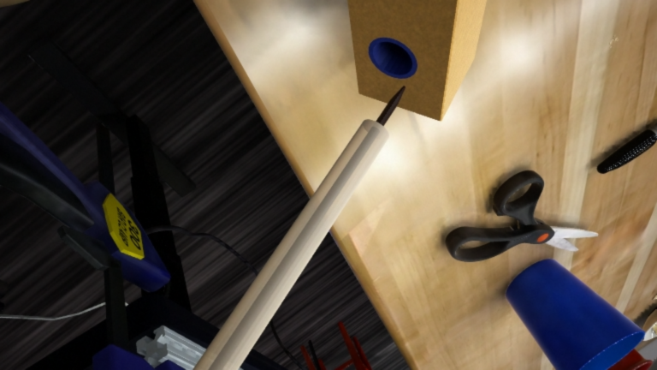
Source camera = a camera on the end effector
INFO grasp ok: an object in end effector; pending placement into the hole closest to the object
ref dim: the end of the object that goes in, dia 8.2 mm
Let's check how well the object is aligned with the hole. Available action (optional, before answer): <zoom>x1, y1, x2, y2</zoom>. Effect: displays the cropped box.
<zoom>360, 0, 550, 190</zoom>
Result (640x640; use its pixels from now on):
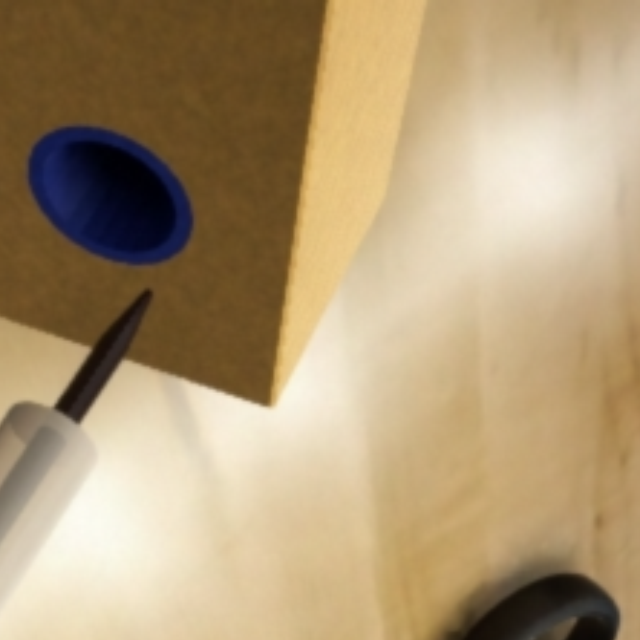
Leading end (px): [148, 292]
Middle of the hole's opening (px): [108, 198]
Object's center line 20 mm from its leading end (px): [26, 474]
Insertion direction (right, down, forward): [0.48, -0.80, 0.35]
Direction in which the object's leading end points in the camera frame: [0.53, -0.78, 0.31]
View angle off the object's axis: 56°
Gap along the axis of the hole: 14.5 mm
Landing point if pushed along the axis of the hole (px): [219, 171]
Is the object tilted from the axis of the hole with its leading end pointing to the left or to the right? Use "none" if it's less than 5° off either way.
none
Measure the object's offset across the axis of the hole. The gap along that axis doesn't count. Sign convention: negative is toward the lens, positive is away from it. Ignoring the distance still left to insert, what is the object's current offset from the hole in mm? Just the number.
-10.6
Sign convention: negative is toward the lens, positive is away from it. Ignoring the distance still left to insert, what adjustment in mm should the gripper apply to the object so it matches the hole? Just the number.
10.6
